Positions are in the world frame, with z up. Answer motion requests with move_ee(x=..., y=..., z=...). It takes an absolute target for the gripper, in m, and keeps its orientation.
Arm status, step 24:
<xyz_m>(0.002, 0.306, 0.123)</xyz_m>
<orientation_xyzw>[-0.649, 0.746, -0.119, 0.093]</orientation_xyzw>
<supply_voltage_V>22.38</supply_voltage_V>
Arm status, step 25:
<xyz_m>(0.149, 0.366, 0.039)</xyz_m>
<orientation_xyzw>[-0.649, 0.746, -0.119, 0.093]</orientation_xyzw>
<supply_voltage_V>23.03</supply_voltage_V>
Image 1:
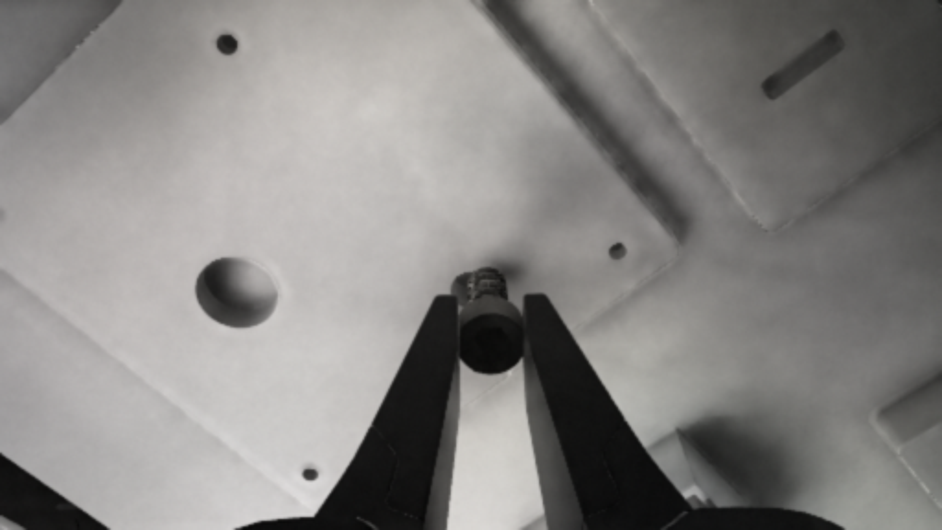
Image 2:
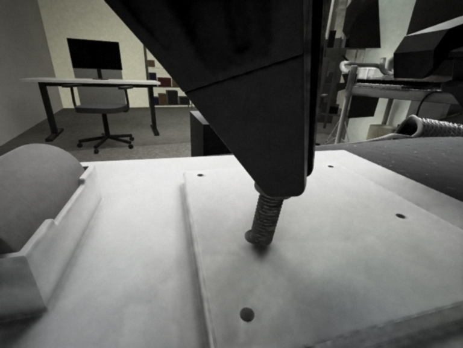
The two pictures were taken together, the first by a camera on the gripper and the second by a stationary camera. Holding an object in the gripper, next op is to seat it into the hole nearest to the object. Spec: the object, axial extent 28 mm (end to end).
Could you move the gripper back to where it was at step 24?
move_ee(x=0.002, y=0.306, z=0.123)
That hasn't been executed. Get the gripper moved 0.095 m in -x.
move_ee(x=0.054, y=0.366, z=0.039)
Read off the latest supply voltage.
23.03 V
